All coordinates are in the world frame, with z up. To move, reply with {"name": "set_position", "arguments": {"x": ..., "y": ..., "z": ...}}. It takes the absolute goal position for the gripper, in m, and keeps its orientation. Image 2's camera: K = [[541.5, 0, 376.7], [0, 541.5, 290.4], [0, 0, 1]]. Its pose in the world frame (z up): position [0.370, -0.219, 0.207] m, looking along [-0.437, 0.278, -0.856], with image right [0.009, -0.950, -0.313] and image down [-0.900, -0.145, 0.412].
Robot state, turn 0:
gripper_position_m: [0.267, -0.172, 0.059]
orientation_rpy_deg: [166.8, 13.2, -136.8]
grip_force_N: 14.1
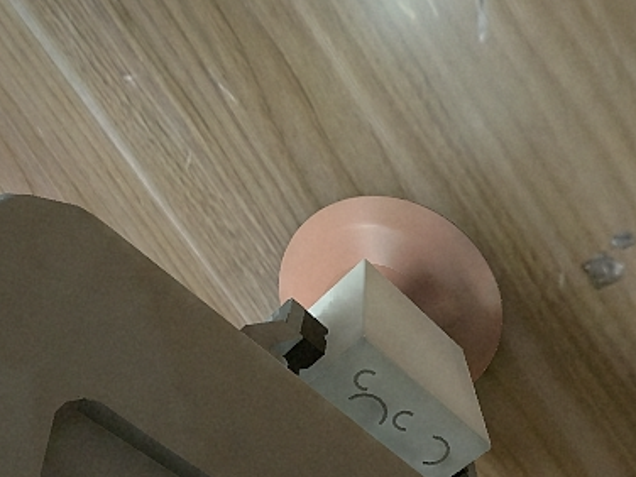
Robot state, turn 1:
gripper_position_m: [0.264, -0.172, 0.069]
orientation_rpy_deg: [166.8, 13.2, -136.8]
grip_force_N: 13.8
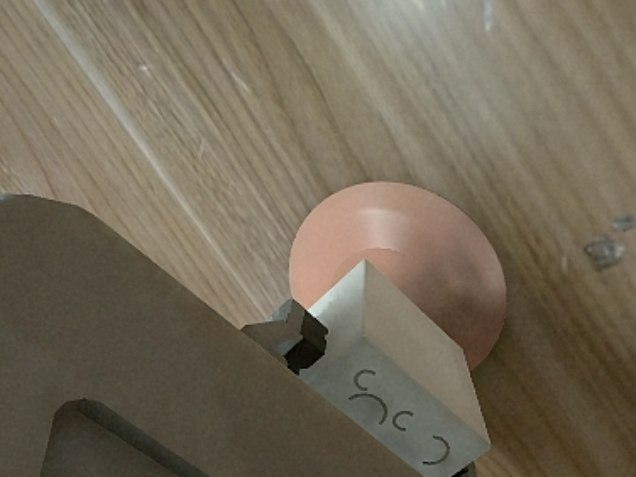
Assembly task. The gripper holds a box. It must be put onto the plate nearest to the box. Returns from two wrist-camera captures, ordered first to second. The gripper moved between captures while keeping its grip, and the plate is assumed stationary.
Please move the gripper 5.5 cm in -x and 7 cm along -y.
{"name": "set_position", "arguments": {"x": 0.209, "y": -0.242, "z": 0.069}}
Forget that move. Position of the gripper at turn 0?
[0.267, -0.172, 0.059]
